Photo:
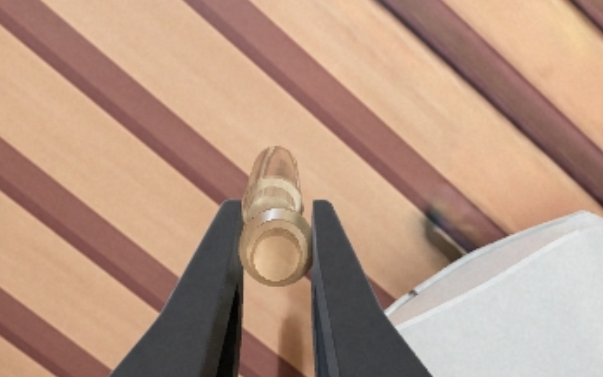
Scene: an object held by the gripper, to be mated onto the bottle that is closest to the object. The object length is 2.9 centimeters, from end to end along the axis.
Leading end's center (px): (278,241)
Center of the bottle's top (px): (271,221)
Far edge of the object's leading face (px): (275,276)
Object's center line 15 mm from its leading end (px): (277,248)
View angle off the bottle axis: 15°

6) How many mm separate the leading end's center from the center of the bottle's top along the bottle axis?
Unclear from nearly end-on: about 0 to 11 mm. A side view would settle it.
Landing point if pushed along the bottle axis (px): (278,238)

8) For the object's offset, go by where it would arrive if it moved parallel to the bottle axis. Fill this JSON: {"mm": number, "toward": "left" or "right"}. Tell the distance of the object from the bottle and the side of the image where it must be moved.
{"mm": 1.8, "toward": "left"}

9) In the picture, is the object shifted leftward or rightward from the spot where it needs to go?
It's shifted rightward.

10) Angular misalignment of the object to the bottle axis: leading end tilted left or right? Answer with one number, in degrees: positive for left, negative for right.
-1

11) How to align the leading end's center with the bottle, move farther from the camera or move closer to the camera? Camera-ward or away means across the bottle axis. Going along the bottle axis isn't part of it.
Closer

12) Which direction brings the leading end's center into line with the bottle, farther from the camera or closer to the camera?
Closer

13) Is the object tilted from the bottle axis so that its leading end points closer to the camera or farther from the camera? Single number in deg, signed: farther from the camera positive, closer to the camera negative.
11

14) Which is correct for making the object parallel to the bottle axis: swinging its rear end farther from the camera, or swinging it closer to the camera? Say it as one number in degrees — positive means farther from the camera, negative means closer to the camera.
11
